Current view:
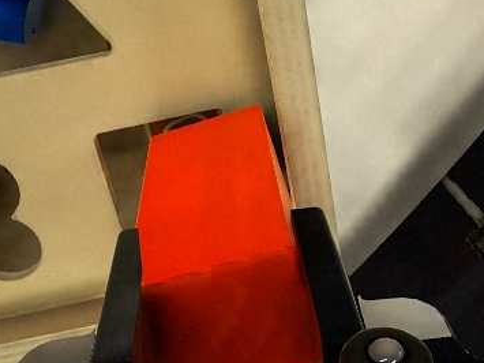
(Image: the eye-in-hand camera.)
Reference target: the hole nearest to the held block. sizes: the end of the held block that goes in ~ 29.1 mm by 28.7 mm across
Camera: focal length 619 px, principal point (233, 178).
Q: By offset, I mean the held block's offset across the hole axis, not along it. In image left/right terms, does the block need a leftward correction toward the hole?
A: Yes

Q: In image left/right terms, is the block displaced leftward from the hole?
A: No

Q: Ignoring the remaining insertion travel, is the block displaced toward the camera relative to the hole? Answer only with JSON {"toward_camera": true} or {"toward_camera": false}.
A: {"toward_camera": true}

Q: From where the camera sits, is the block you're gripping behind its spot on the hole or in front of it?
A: In front

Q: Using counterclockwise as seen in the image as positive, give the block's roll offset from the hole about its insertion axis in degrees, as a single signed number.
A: 7

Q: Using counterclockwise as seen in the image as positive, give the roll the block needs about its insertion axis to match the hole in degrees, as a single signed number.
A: -7

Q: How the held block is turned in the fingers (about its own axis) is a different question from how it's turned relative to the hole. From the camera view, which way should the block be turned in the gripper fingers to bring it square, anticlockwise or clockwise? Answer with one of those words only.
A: clockwise

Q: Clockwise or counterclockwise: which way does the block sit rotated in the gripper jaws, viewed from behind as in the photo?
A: Counterclockwise

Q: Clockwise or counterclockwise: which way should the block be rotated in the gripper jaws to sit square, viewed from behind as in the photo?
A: Clockwise

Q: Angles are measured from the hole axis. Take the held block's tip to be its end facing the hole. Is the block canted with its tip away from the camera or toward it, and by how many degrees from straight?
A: Tip toward the camera, 4°

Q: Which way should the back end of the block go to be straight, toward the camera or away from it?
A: Toward the camera, by 4°.
